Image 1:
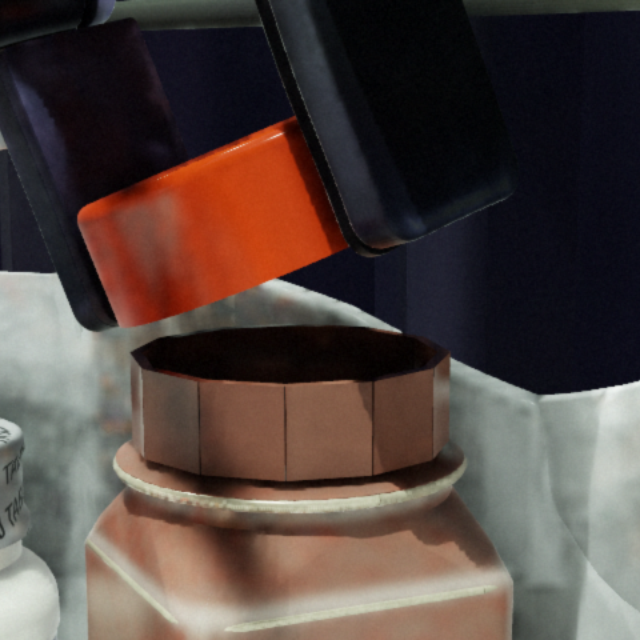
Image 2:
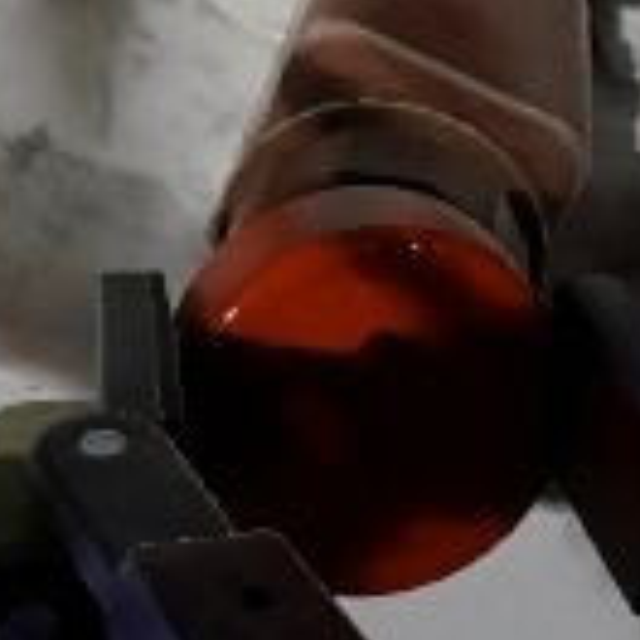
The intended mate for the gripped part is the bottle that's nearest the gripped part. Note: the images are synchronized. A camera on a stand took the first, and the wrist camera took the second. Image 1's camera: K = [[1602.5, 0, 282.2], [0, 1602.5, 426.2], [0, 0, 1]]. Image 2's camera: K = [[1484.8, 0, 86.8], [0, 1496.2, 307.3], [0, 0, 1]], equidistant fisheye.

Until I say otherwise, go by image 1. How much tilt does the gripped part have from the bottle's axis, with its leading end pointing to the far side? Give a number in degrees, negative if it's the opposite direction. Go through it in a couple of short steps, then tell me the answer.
If it were straight, the gripped part would be seen about 83° from end-on
It's seen about 84° from end-on
Its rear end leans 84 - 83 = 1° to the far side, so its leading end points to the near side
So: -1
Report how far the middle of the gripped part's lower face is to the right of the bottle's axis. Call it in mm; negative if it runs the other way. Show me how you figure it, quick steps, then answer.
Leading end at [292, 254], bottle at [289, 350]
Gap along the axis ≈ 11.4 mm
Pushed straight on, it lands at [292, 349]
Its miss has a component of 2.9 px right
Scale that way ≈ 8.4 px/mm
Offset = 2.9 / 8.4 = 0.3 mm
So: 0.3
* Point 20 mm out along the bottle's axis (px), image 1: [289, 180]
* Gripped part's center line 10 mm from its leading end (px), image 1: [259, 175]
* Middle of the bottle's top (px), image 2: [367, 311]
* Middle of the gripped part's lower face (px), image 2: [354, 372]
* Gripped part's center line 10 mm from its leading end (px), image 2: [370, 408]
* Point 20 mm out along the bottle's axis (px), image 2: [344, 416]
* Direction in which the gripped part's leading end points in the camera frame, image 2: [0.00, -0.35, 0.94]
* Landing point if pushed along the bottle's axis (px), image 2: [367, 315]
